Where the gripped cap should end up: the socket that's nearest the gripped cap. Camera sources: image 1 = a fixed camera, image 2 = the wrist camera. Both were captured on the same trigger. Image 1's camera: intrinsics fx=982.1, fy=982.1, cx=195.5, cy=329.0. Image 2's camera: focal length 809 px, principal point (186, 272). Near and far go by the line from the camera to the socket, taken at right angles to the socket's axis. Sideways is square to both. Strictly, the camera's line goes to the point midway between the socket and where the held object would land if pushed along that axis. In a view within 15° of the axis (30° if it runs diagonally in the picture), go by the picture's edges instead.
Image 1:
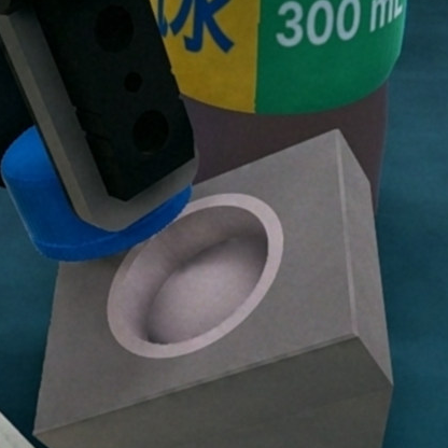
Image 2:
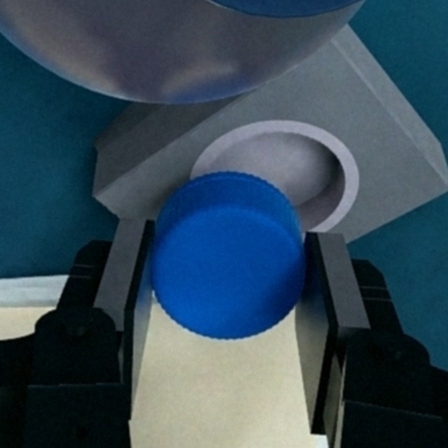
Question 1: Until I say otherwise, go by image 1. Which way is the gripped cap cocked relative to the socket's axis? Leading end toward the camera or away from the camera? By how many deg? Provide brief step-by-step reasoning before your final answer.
If it were straight, the gripped cap would be seen about 56° from end-on
It's seen about 64° from end-on
Its tail end leans 64 - 56 = 8° away from the camera, so its leading end points toward the camera
So: 8° toward
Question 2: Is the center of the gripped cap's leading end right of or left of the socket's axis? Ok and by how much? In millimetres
3.9 mm left
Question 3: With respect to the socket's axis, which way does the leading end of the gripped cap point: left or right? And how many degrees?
16° left
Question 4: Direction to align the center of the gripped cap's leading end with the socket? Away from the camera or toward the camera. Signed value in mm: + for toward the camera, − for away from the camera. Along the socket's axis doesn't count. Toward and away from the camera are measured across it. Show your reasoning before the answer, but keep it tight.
Image 1: leading end at (112, 212), socket at (191, 272)
Image 2: leading end at (227, 238), socket at (273, 188)
Let g be the gap along the axis, d the offset away from image 1's camera, and s the offset to the right in image 1
s ≈ -3.9 mm
In image 1 it looks 17.7 mm out along the axis: 0.77 g + 0.64 d + 0.01 s = 17.7
In image 2 it looks -10.5 mm across the axis (right is positive): -0.9 d + 0.44 s = -10.5
Solving: g = 14.9 mm, d = 9.8 mm
So: +9.8
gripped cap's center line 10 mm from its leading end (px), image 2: (227, 261)
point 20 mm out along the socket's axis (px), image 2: (278, 254)
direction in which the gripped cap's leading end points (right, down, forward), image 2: [0.04, -0.50, 0.87]
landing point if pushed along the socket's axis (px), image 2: (226, 190)
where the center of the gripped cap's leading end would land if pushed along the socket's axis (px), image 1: (155, 261)
